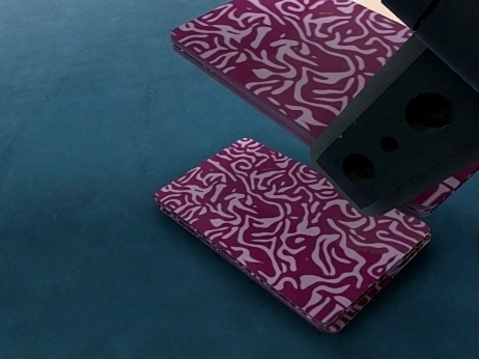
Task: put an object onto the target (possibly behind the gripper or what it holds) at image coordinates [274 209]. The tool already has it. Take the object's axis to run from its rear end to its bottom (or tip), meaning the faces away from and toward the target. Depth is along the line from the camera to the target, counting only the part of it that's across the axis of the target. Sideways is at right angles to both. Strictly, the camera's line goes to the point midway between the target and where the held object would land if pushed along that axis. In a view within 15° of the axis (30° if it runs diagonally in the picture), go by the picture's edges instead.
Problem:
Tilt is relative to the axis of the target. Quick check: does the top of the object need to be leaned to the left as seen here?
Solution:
Yes.
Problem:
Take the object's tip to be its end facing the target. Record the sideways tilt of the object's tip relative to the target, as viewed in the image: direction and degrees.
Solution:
Left, 11.1°
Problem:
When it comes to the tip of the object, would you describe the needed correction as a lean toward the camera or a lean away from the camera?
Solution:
Toward
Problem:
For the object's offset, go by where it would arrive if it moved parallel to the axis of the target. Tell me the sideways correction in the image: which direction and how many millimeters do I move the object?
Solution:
Left, 13 mm
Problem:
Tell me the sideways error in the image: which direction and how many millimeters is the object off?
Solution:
Right, 13 mm
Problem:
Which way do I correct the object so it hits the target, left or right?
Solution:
left
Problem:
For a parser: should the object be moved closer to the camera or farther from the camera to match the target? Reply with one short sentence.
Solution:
It should be moved closer to the camera.
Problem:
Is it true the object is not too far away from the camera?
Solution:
No
